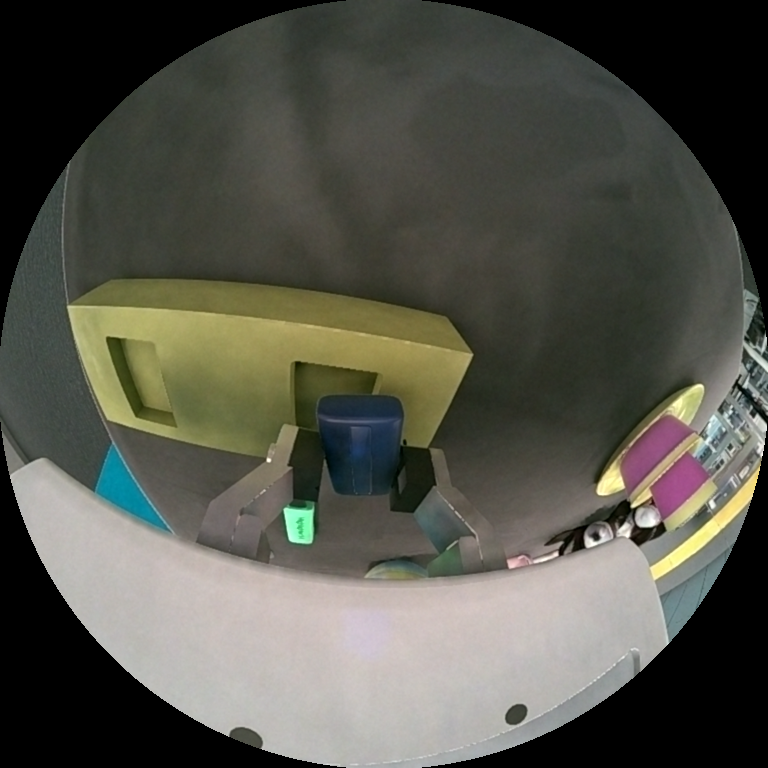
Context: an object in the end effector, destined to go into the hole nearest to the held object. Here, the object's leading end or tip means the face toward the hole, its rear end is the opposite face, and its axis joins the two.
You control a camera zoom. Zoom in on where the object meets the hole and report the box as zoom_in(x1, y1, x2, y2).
zoom_in(220, 260, 490, 530)
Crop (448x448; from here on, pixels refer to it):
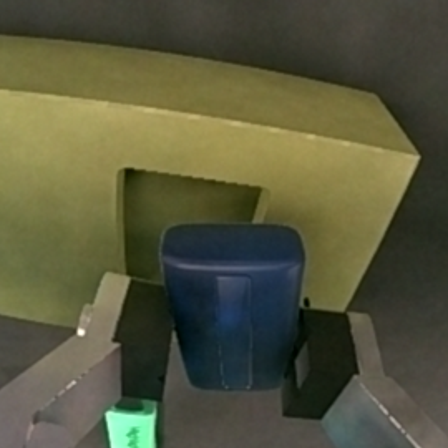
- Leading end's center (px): [233, 293]
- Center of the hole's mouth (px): [182, 260]
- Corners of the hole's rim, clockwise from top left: [117, 165], [272, 188], [232, 327], [115, 314]
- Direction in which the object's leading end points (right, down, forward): [-0.03, -0.54, 0.84]
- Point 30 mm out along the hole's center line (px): [173, 385]
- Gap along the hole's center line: 5.6 mm

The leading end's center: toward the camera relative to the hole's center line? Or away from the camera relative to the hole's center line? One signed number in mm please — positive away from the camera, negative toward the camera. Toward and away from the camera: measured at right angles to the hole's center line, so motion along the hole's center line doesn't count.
3.7

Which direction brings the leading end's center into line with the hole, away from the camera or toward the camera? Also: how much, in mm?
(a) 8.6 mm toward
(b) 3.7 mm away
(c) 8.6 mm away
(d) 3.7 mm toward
d

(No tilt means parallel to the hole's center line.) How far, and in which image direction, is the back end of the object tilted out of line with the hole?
4° to the left

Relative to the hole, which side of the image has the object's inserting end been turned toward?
Right

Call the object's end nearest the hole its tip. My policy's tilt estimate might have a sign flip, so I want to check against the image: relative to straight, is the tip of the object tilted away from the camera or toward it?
The tip is tilted away from the camera.

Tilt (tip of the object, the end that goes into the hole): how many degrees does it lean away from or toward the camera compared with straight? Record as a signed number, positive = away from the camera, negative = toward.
4°

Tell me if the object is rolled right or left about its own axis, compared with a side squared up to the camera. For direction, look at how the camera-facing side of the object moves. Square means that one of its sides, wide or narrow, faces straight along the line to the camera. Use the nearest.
Left

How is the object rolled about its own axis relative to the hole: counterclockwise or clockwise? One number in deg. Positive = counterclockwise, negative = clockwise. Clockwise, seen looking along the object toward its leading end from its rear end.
12

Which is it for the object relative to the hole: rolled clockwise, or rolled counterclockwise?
Counterclockwise

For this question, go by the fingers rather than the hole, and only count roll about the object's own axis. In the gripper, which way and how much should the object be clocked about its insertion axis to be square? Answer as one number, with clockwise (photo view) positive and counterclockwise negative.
13°

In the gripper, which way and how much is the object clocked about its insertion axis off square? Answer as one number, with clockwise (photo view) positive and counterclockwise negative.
-13°
